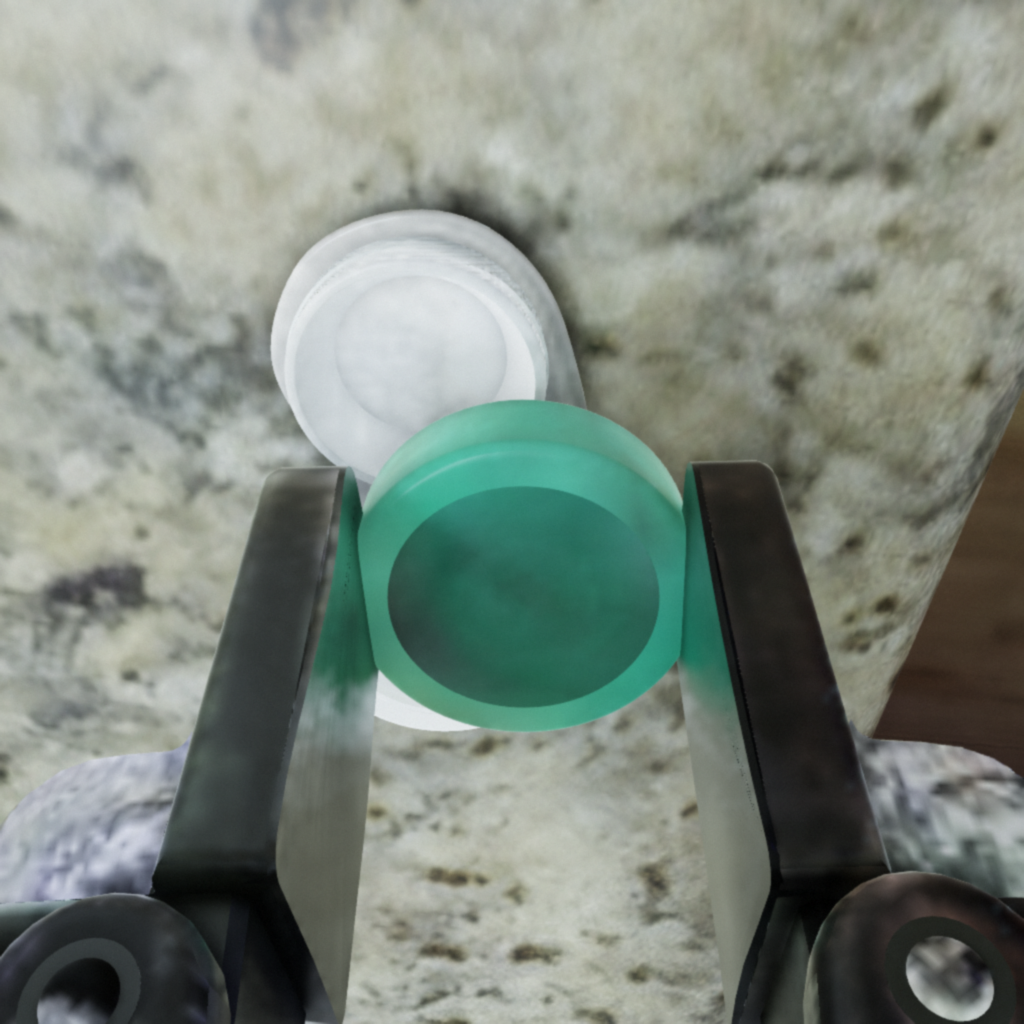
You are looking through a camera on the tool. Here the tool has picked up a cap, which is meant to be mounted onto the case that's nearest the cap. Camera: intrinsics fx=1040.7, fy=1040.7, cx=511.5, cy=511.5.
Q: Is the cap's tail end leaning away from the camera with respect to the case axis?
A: no
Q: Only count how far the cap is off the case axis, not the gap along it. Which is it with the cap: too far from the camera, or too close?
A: Too far from the camera, 7.1 mm.
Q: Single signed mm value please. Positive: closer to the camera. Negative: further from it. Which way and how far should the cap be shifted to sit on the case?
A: 7.1
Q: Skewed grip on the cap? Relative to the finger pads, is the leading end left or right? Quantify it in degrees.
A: 0 deg
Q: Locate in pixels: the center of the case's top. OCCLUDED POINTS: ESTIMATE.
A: (415, 386)
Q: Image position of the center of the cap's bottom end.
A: (523, 547)
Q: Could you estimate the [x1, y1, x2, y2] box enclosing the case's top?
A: [283, 260, 546, 495]
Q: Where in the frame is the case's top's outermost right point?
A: (547, 399)
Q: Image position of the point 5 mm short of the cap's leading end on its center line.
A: (523, 577)
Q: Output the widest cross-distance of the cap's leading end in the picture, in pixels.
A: 328 px
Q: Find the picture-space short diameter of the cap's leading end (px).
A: 275 px
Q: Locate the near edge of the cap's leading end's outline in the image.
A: (543, 398)
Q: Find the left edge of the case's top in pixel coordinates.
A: (282, 373)
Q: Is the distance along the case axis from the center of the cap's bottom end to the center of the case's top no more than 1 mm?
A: no
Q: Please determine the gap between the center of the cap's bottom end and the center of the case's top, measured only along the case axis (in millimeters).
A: 16.0 mm
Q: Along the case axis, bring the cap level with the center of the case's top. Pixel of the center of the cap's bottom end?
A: (524, 457)
